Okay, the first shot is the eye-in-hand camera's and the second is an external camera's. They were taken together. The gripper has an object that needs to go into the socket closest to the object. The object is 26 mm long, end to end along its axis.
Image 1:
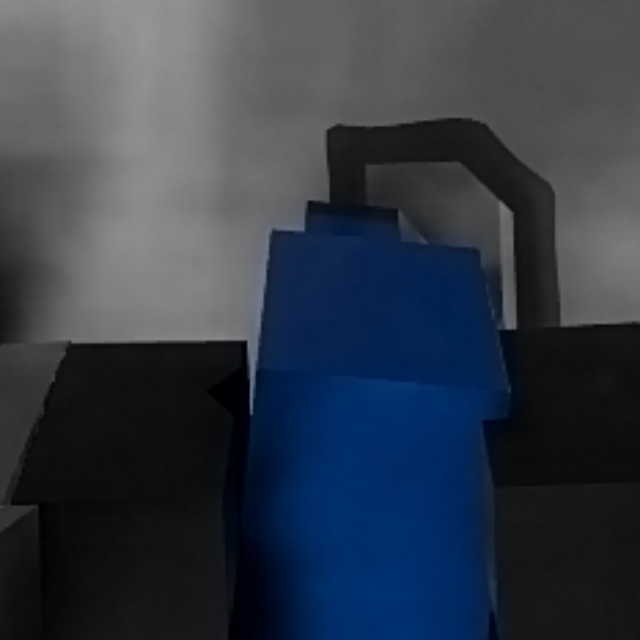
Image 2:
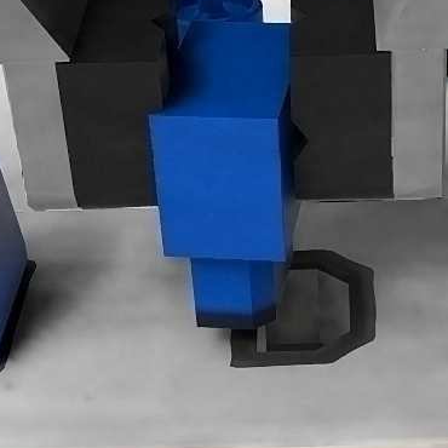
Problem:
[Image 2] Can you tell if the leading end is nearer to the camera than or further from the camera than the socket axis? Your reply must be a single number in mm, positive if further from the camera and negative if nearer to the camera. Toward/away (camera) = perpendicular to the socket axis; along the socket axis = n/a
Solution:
0.0
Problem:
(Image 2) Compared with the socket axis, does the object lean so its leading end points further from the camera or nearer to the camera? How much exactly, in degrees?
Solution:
4° further
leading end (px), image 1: (356, 332)
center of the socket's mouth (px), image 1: (443, 304)
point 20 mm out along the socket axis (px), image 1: (468, 455)
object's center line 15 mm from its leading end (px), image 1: (359, 465)
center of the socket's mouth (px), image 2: (303, 305)
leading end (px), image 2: (248, 284)
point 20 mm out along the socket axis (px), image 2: (296, 139)
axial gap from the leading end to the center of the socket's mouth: 3.1 mm
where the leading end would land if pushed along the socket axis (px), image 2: (249, 308)
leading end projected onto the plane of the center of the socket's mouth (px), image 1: (356, 312)
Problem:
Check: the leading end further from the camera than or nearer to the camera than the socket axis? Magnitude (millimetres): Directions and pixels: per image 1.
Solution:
0.0 mm
